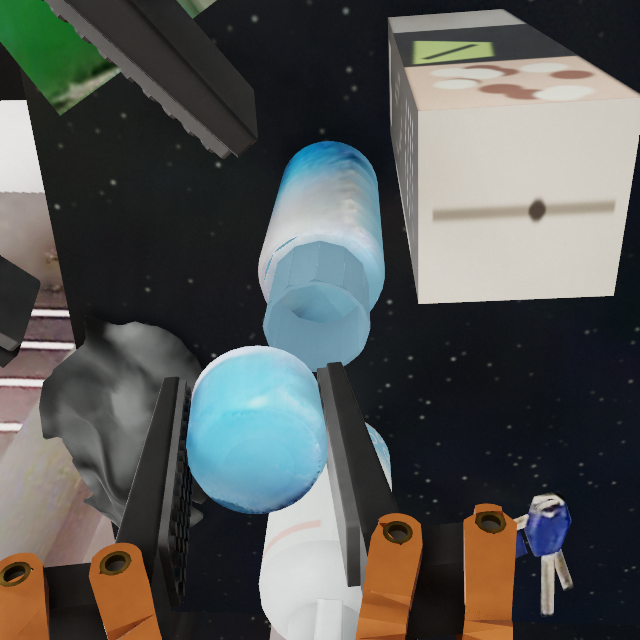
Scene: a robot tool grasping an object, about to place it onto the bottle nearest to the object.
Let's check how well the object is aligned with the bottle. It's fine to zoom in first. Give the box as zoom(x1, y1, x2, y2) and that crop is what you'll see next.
zoom(30, 250, 400, 620)
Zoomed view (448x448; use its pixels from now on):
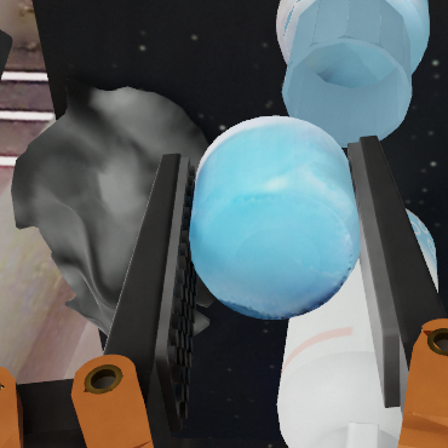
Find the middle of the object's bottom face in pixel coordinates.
(274, 186)
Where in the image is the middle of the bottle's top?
(346, 94)
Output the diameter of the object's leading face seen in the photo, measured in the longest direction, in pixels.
156 px
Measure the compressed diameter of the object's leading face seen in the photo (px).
135 px
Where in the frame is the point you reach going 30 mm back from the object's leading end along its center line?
(276, 257)
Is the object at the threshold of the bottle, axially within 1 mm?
No
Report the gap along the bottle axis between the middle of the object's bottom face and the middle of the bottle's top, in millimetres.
16 mm
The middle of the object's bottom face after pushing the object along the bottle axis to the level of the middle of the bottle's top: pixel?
(281, 149)
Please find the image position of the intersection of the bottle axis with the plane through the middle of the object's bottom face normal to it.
(343, 129)
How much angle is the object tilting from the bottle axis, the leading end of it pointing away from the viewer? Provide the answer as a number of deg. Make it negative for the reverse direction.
8.0
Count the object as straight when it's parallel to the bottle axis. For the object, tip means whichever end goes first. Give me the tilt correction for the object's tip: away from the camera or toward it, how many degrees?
Toward the camera, 8.0°
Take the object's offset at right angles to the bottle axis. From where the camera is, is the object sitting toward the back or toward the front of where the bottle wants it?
back
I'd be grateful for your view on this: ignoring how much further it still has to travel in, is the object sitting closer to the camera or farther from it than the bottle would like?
farther
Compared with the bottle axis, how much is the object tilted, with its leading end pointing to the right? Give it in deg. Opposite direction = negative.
-7.1
